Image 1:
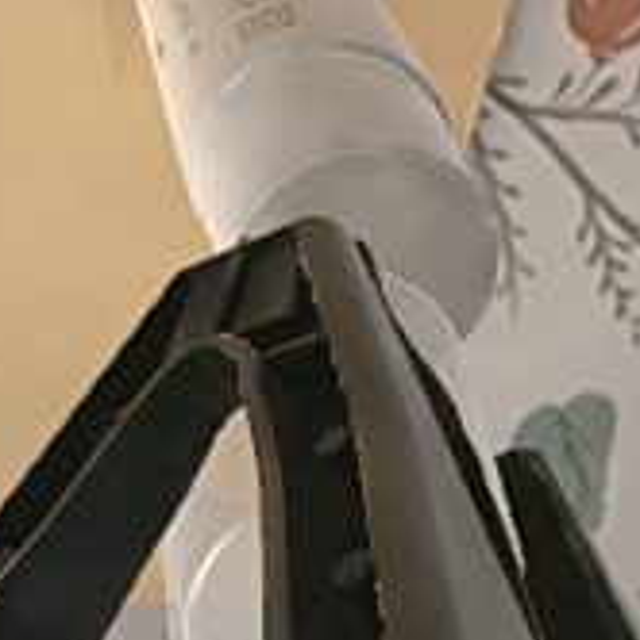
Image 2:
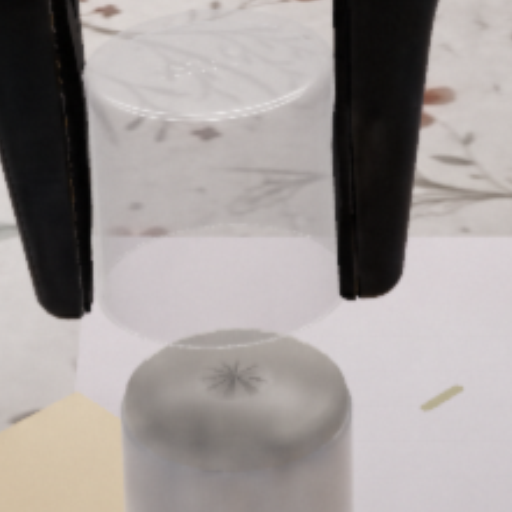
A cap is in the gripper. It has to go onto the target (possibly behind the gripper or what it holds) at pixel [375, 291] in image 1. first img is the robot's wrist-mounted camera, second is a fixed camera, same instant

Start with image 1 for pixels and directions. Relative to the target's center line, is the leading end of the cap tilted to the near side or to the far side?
near side

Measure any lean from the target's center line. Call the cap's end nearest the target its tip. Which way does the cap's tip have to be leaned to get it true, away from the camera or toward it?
Away

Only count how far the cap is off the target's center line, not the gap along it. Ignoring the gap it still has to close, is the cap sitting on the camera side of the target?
No

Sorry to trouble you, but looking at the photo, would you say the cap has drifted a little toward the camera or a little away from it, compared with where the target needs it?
away

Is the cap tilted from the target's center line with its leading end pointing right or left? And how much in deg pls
right, 4.5°

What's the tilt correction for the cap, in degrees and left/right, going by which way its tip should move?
4.5° left
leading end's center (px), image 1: (307,391)
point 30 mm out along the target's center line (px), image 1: (467,509)
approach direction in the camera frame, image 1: [-0.27, -0.50, 0.83]
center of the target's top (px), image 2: (235,375)
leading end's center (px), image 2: (223,285)
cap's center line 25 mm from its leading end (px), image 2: (207,64)
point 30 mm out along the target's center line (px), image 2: (227,124)
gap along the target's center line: 5.0 mm
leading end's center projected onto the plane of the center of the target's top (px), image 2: (224,325)
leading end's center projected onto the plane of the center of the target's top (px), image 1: (296,358)
